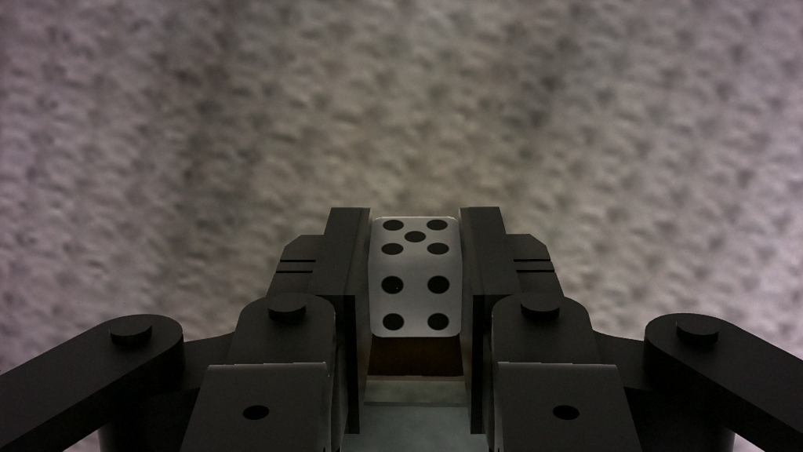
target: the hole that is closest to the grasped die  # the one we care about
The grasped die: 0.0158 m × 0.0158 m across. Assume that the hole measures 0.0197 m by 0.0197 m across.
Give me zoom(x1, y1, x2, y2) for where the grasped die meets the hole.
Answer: zoom(310, 180, 580, 450)
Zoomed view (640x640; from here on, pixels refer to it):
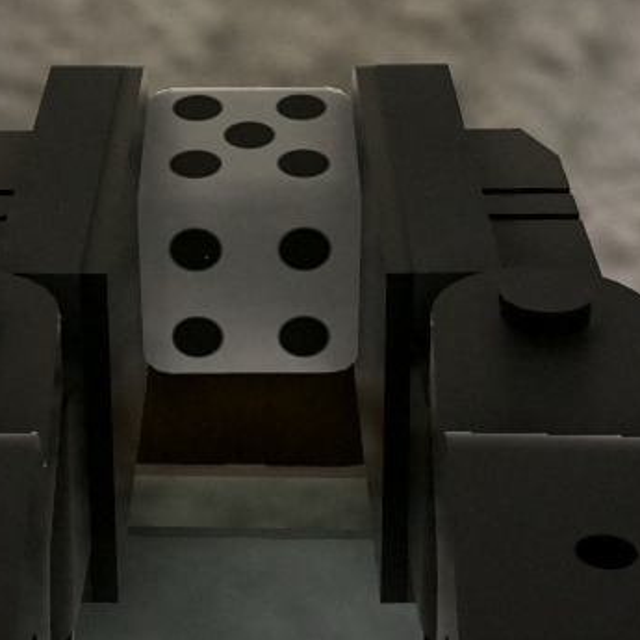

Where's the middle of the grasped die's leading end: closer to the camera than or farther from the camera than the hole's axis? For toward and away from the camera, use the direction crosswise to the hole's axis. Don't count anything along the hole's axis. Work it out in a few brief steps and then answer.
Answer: Leading end at (251, 317), hole at (247, 408)
Gap along the axis ≈ 9.3 mm
Pushed straight in, it lands at (251, 433)
Its miss has a component of 24.2 px closer to the camera
Scale that way ≈ 5.6 px/mm
Offset = 24.2 / 5.6 = 4.3 mm
=> Closer

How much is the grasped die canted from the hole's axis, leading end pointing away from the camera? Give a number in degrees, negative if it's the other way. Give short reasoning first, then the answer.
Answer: If it were straight, the grasped die would be seen about 68° from end-on
It's seen about 53° from end-on
Its tail end leans 68 - 53 = 15° closer to the camera, so its leading end points farther from the camera
=> 15

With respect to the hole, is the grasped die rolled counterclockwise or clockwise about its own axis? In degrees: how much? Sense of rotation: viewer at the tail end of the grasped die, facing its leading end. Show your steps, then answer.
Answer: Across its leading end, its midline runs from (146, 317) to (355, 316)
Matched to the hole, that would run from (146, 315) to (355, 318)
So it's rolled about 2° counterclockwise
=> Counterclockwise, 2°
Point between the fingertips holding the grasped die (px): (250, 228)
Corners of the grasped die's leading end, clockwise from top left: (150, 256), (351, 255), (360, 382), (142, 383)
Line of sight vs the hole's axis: 65°
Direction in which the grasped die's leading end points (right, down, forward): [0.02, 0.85, 0.52]
